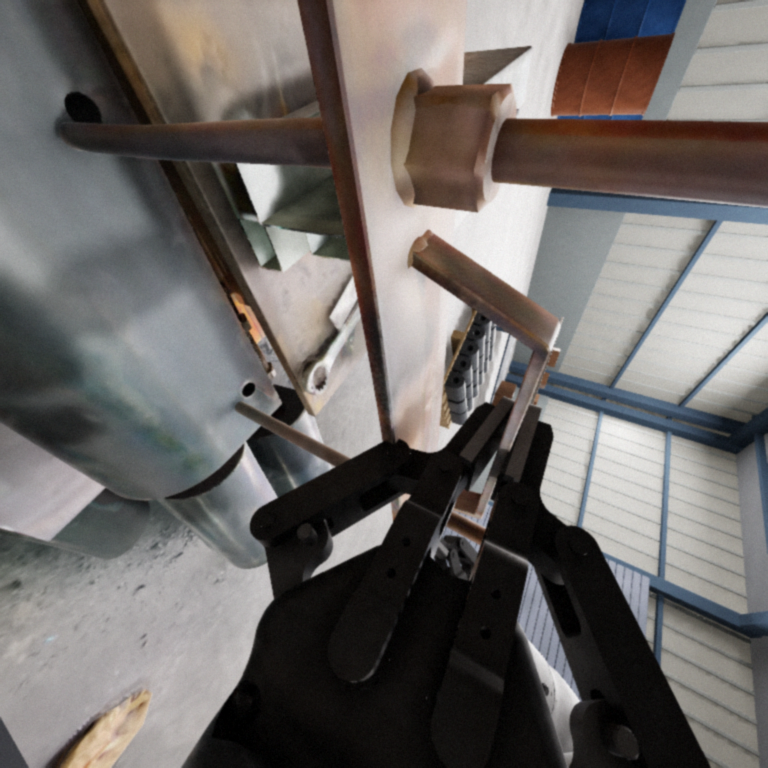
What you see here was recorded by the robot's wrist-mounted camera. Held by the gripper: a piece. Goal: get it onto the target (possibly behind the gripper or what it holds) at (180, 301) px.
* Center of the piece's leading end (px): (179, 313)
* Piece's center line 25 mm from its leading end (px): (204, 322)
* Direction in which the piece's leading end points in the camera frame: [-0.86, -0.32, 0.39]
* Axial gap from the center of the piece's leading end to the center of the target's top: 3.0 mm
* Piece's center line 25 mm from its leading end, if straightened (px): (204, 321)
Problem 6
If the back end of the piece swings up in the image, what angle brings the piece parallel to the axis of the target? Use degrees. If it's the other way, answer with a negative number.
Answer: +1
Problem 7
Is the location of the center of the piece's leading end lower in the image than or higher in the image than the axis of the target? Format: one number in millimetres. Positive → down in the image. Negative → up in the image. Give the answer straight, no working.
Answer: +7.7
